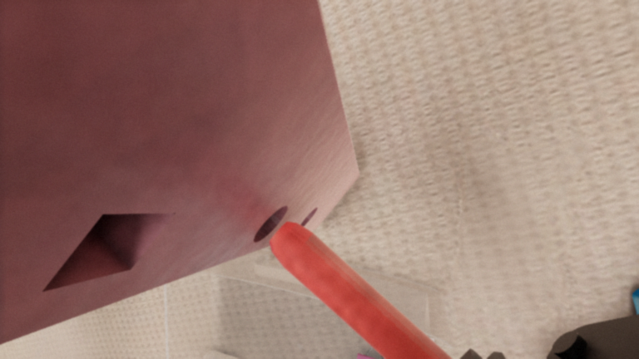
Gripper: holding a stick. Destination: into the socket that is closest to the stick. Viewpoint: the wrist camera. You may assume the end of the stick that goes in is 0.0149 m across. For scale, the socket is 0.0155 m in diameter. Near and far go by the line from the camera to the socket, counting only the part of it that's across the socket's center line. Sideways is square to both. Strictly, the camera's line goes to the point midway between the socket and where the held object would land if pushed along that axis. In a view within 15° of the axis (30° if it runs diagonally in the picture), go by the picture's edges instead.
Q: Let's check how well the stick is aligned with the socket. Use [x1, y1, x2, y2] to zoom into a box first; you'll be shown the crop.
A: [210, 149, 420, 359]
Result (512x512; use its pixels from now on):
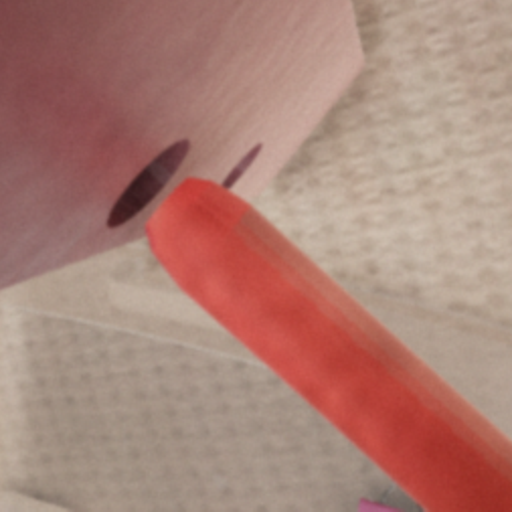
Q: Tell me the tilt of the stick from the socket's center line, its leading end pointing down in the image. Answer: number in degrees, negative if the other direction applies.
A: -1
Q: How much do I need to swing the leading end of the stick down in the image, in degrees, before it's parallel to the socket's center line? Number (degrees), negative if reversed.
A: +1
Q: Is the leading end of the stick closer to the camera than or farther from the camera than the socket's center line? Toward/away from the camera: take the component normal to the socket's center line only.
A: Farther
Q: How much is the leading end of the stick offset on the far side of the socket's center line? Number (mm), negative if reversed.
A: +3.5
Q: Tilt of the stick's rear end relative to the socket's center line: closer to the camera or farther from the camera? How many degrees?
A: Farther, 7°
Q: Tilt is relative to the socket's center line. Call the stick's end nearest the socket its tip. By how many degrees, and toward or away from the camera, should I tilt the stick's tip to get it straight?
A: 7 degrees, away from the camera.
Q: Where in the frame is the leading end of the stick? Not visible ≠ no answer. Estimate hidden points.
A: (167, 200)
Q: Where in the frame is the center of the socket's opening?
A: (150, 183)
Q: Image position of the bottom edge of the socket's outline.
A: (108, 228)
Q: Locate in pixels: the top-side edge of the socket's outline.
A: (189, 140)
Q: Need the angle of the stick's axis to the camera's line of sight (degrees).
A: 85°
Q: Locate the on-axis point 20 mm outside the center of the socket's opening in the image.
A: (261, 284)
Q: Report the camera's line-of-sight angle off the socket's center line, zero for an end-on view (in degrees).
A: 76°
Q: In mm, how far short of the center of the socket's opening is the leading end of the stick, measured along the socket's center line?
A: 2.7 mm
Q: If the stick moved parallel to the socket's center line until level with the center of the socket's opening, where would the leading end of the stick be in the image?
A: (153, 188)
